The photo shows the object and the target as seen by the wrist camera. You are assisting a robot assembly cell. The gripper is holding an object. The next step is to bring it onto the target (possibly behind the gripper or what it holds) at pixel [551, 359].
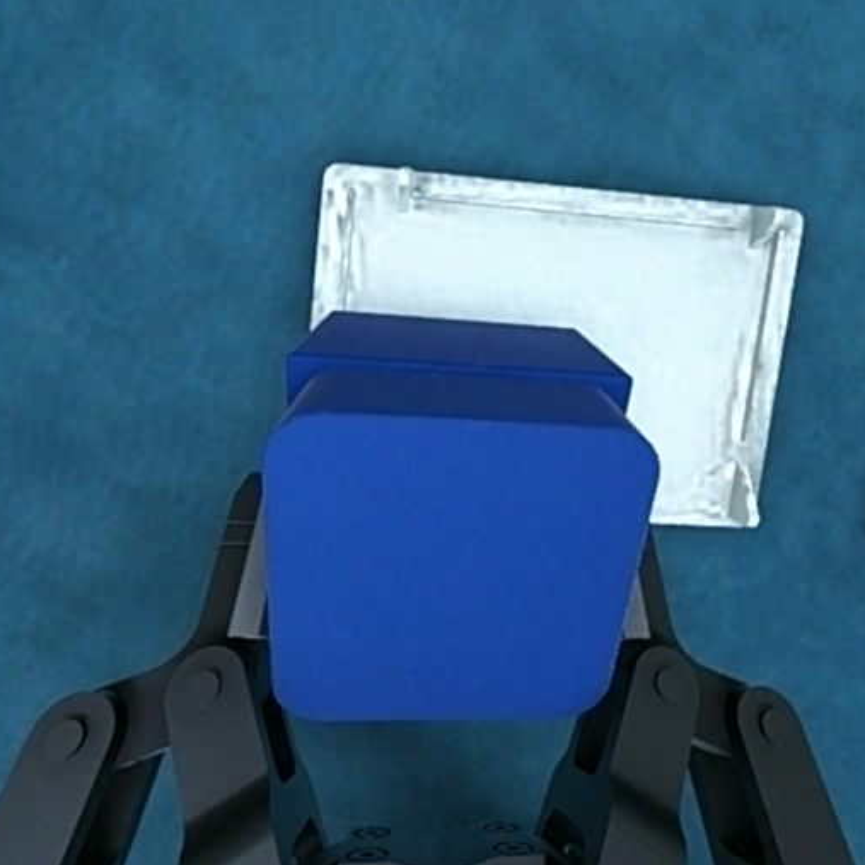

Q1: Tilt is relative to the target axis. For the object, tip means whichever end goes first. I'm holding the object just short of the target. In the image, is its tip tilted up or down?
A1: Up

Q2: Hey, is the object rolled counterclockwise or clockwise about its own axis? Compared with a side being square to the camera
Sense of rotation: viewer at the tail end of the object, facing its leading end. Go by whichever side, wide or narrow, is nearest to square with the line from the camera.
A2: clockwise

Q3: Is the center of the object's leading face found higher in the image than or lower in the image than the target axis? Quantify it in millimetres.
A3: lower, 18 mm

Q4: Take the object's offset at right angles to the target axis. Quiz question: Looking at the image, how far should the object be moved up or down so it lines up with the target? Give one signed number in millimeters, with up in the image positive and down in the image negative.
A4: +18 mm

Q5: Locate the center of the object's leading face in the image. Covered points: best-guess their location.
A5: [447, 431]

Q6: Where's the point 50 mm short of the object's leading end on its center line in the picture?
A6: [455, 557]

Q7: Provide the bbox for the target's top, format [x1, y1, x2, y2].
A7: [297, 157, 806, 528]

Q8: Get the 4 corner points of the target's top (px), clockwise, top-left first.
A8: [310, 157], [806, 210], [755, 528], [297, 509]

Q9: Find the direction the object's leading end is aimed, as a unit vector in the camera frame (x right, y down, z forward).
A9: [-0.08, -0.31, 0.95]

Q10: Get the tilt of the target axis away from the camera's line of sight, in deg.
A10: 16°

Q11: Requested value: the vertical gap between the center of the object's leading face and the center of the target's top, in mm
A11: 12 mm

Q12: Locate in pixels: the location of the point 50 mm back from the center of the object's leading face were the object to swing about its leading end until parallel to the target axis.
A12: [455, 508]

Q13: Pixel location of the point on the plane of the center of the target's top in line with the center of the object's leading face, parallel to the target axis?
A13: [446, 420]
